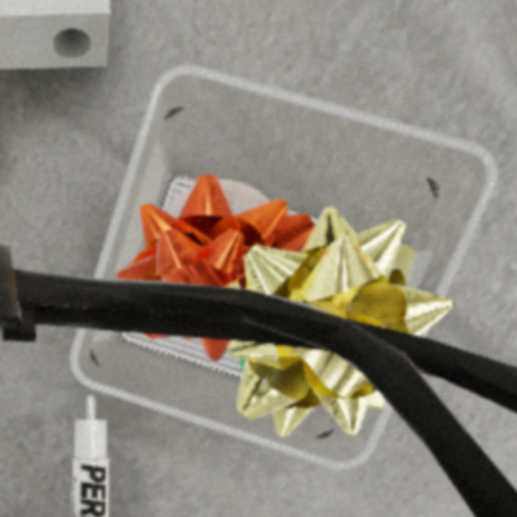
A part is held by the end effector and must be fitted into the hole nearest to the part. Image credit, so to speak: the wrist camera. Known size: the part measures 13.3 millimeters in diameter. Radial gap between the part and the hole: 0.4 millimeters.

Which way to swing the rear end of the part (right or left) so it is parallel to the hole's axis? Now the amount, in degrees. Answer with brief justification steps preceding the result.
Leading end at [91, 394]
30 mm back along its center line: [90, 481]
If it were straight, that would be at [92, 481]
The difference has a component of 1.8 px left
At about 2.89 px/mm, that's 1.8 / 2.89 = 0.6 mm
Its rear end leans asin(0.6 / 30) = 1° that way, so its leading end points right
=> 1° right
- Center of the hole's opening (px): [71, 43]
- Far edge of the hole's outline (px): [72, 58]
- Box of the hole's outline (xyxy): [52, 28, 91, 57]
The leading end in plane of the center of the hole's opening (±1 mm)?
No
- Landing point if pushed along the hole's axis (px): [87, 48]
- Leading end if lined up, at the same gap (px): [75, 394]
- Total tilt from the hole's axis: 1°
